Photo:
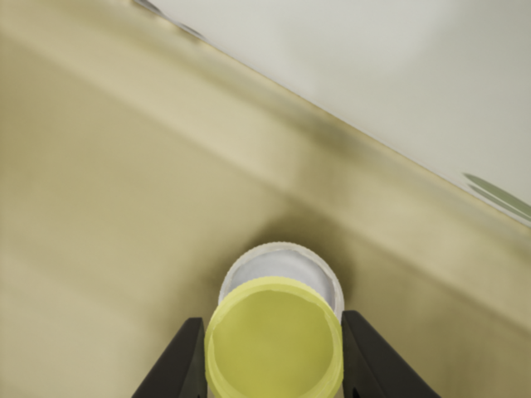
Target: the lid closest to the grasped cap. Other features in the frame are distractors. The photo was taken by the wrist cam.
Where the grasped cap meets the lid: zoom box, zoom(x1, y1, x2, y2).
zoom(170, 98, 470, 398)
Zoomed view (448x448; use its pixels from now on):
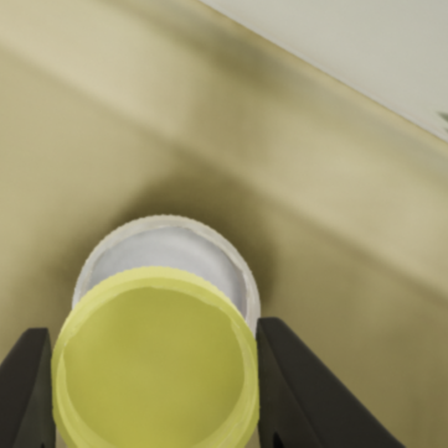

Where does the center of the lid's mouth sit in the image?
[166, 314]

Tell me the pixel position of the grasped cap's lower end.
[154, 362]

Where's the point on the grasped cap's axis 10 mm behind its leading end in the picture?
[156, 383]

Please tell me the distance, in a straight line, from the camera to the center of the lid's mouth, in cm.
17.1 cm

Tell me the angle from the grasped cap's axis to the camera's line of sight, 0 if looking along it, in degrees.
17 deg

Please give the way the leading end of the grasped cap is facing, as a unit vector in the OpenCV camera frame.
[-0.01, -0.03, 1.00]

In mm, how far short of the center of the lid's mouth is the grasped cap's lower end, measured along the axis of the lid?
Can't tell exactly from nearly end-on: roughly 45 to 63 mm. A side view would settle it.

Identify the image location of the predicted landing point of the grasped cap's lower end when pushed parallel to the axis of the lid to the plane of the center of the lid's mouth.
[146, 293]

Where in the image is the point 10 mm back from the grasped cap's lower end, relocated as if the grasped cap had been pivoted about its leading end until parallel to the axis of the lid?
[156, 383]

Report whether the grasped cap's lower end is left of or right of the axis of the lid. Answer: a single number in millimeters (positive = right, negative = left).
-4.1

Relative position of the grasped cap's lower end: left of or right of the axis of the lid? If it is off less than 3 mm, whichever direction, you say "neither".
Left

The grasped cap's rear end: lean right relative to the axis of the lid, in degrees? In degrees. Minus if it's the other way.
0

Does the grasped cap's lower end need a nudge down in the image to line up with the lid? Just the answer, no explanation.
Yes

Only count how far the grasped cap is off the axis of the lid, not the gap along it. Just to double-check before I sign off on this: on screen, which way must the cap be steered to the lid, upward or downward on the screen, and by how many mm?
Downward, 4.3 mm
